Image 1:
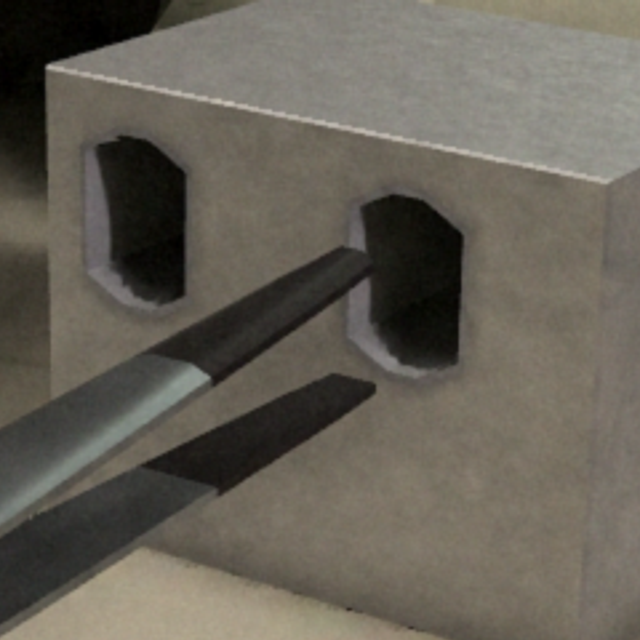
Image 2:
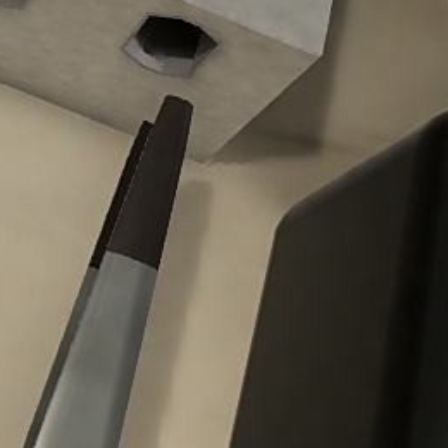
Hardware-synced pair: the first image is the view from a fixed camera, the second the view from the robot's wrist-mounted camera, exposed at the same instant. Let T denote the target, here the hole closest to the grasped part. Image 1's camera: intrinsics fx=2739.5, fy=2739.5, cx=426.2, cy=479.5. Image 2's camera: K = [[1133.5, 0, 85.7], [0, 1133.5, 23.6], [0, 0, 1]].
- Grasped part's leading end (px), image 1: (353, 323)
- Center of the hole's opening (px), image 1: (404, 286)
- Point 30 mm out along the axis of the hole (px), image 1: (239, 365)
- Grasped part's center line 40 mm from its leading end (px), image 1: (107, 467)
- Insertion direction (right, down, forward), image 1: [0.52, -0.31, 0.79]
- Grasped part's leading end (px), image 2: (167, 114)
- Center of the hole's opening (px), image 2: (170, 46)
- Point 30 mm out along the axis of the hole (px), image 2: (131, 188)
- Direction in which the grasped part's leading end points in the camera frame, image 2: [0.29, -0.83, 0.48]
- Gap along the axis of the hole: 14 mm
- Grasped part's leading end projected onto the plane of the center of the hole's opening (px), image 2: (184, 50)
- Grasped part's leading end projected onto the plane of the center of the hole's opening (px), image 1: (426, 287)
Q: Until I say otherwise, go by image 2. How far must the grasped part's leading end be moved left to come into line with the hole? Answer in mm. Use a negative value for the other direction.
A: +3
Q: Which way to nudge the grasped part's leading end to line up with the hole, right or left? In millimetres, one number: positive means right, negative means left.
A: -3
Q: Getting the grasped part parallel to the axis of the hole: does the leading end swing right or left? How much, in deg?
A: Left, 1°
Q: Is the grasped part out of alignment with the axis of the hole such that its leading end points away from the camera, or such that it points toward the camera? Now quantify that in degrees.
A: Toward, 3°
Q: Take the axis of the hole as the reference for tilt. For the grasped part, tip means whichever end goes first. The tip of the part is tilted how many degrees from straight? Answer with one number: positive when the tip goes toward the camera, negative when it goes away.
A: +3°
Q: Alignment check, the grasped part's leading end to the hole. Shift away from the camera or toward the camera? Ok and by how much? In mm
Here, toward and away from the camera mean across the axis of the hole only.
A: 0 mm
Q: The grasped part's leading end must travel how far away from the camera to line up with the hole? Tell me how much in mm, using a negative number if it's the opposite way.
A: 0
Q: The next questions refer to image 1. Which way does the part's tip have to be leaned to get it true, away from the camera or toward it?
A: Away
